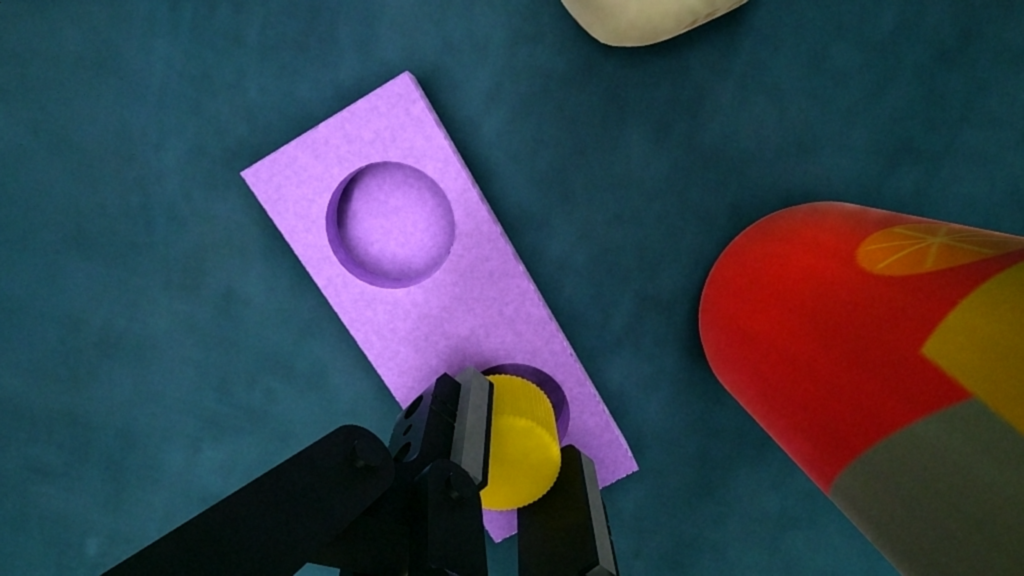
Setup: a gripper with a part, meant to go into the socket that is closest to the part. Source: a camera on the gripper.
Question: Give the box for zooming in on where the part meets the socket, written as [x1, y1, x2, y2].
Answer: [350, 290, 630, 570]
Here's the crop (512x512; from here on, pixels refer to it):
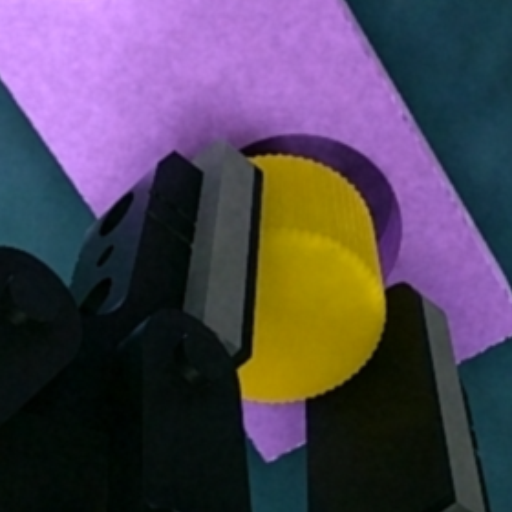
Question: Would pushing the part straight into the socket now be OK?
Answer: No. Tilt the part's tail end 8.7 degrees to the near side, pivoting on its leading end. Move the part 3 mm right and 1 mm to the far side. Then guide it straight in.
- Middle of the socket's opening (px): (296, 233)
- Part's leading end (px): (273, 238)
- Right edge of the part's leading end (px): (373, 230)
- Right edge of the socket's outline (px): (402, 224)
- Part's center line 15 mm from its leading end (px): (276, 306)
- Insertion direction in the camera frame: [-0.05, -0.26, 0.96]
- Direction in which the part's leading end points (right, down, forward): [-0.04, -0.40, 0.91]
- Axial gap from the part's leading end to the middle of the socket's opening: 3 mm
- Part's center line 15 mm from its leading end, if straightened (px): (276, 291)
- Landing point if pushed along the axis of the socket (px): (273, 228)
